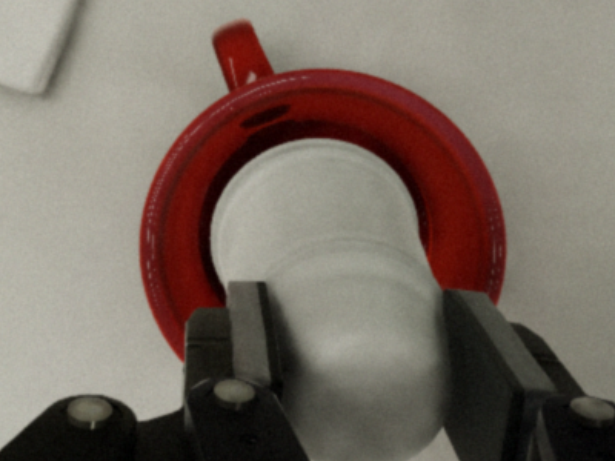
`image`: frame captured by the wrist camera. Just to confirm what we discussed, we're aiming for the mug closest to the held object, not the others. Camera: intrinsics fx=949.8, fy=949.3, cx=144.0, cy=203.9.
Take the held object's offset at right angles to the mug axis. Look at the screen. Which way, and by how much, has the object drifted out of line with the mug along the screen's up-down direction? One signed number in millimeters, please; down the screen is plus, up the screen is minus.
-4.6 mm
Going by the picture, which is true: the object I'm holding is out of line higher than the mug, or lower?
higher
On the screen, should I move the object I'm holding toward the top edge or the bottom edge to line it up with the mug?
bottom
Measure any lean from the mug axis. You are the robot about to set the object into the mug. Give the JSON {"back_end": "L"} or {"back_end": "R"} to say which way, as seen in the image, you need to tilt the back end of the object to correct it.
{"back_end": "L"}
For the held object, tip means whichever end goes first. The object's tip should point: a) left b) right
b
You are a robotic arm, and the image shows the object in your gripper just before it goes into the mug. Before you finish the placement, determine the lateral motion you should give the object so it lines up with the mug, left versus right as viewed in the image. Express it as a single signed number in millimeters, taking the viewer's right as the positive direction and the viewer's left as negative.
+1.7 mm
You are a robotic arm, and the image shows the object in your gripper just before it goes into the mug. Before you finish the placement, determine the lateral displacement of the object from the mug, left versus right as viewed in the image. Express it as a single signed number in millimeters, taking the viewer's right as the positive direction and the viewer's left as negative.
-1.7 mm
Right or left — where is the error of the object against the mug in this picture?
Left
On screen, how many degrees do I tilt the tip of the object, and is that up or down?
19.3°, down
